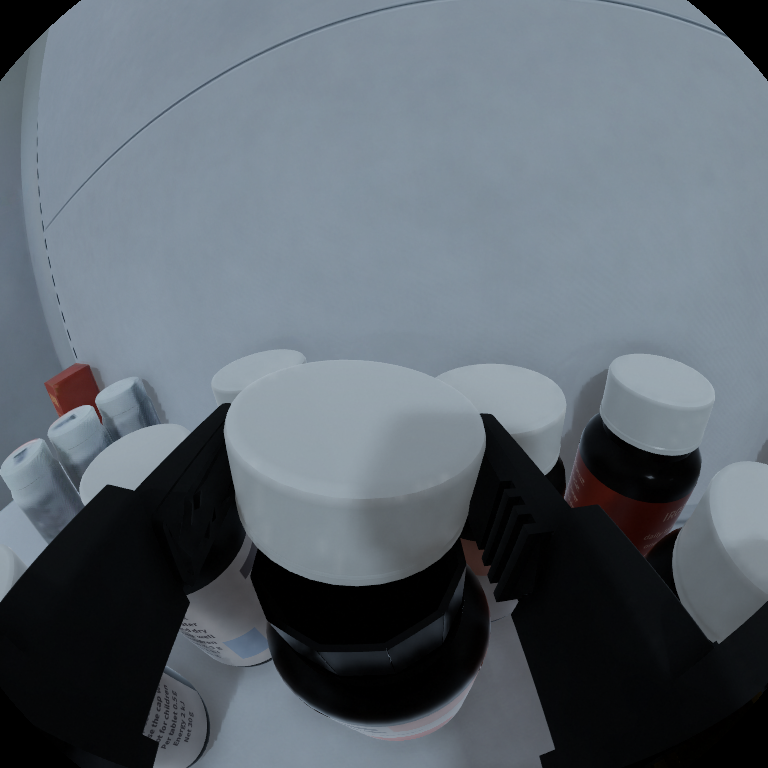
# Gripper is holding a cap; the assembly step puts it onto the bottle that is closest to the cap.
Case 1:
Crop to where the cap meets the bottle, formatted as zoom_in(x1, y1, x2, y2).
zoom_in(180, 340, 580, 740)
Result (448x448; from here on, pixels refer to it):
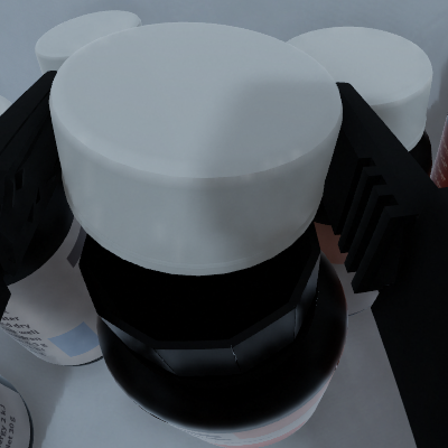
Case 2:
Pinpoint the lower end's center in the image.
(193, 164)
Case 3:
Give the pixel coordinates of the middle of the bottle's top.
(195, 239)
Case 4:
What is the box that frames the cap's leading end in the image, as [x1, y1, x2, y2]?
[64, 95, 321, 275]
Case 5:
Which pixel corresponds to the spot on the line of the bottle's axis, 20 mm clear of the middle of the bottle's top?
(170, 155)
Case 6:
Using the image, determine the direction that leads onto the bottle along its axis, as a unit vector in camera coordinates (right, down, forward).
[0.11, 0.89, 0.44]
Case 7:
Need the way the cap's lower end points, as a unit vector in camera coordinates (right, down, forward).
[-0.08, 0.90, 0.42]
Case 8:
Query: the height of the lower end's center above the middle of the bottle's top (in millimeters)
6.0
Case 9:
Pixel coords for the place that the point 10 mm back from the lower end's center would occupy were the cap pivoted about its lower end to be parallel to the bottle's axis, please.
(183, 121)
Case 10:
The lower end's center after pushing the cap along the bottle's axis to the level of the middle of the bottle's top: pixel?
(198, 185)
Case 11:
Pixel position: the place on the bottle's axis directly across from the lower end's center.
(188, 218)
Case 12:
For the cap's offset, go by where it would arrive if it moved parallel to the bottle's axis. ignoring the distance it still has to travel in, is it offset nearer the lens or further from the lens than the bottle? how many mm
further from the lens, 12.7 mm
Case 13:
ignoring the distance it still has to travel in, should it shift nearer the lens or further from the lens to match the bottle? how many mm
nearer the lens, 12.7 mm
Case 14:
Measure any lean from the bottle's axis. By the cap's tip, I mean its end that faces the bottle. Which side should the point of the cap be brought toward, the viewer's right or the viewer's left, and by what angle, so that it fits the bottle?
The viewer's right, 11.0°
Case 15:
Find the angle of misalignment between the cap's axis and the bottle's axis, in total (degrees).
11.2
